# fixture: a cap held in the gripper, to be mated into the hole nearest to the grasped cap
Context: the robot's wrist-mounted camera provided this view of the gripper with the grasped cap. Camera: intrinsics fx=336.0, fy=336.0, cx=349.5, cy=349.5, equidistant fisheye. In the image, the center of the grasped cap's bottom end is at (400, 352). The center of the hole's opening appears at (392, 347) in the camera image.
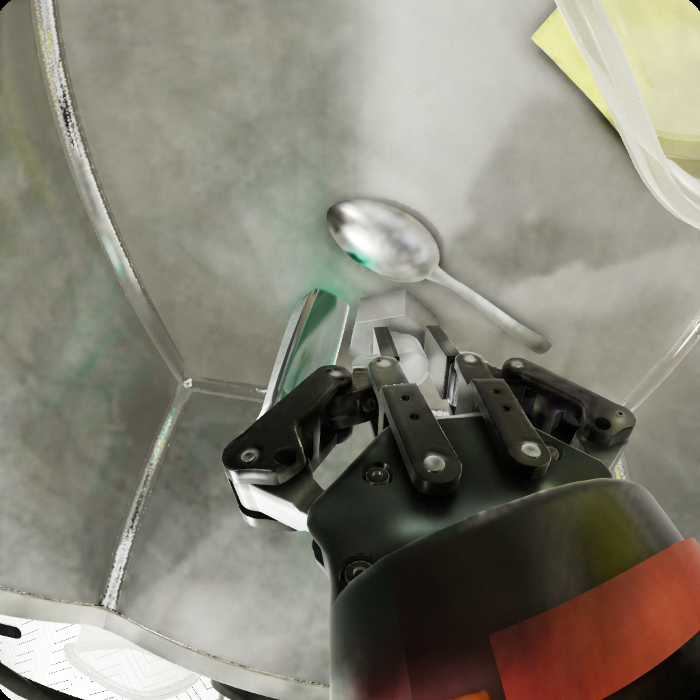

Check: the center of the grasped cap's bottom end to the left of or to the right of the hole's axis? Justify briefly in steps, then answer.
Leading end at (400, 352), hole at (392, 347)
Gap along the axis ≈ 4.4 mm
Pushed straight in, it lands at (400, 346)
Its miss has a component of 8.6 px to the right
Scale that way ≈ 1.81 px/mm
Offset = 8.6 / 1.81 = 4.8 mm
Answer: Right

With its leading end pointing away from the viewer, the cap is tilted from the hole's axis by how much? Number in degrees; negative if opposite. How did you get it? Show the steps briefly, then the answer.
Leading end at (400, 352)
10 mm back along its center line: (404, 362)
If it were straight, that would be at (399, 367)
The difference has a component of 3.5 px toward the viewer
At about 1.19 px/mm, that's 3.5 / 1.19 = 2.9 mm
Its rear end leans asin(2.9 / 10) = 17° that way, so its leading end points away from the viewer
Answer: 17

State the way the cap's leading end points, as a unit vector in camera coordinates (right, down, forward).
[-0.09, -0.53, 0.85]
